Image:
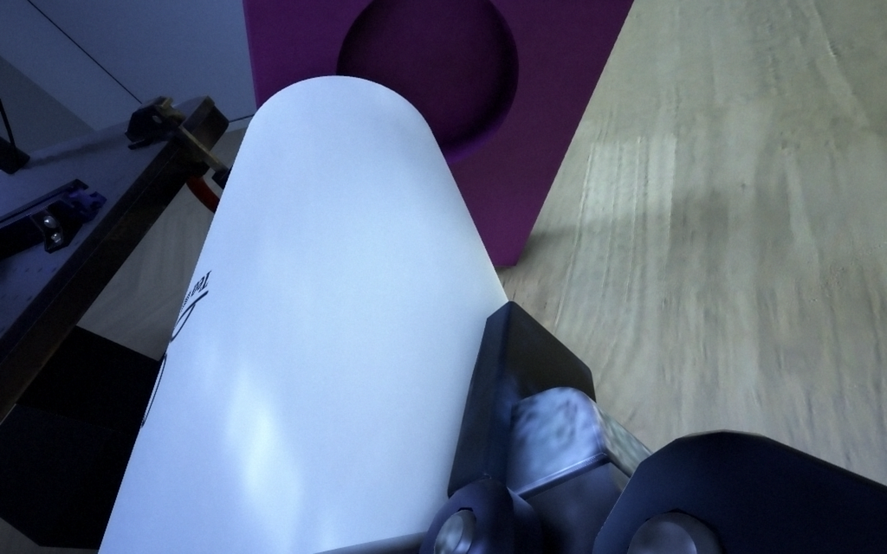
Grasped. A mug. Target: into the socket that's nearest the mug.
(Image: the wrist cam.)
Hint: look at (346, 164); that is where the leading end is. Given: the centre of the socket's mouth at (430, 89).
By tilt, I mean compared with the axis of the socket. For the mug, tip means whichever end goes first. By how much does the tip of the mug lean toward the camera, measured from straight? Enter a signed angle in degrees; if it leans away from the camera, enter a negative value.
3°
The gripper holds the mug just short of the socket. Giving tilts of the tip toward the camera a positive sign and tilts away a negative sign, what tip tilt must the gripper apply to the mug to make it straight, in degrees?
-3°
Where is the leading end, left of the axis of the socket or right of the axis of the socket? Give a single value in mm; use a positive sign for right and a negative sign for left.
-37.4
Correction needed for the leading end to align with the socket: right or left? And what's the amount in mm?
Right, 37.4 mm
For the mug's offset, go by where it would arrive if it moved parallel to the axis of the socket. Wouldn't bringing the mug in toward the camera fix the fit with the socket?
Yes
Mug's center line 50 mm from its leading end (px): (351, 266)
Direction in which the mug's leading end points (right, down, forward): [-0.17, -0.77, 0.61]
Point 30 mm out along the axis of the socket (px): (445, 126)
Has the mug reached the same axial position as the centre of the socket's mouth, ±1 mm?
No
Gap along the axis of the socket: 23.3 mm
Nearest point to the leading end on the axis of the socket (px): (441, 117)
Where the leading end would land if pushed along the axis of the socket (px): (344, 133)
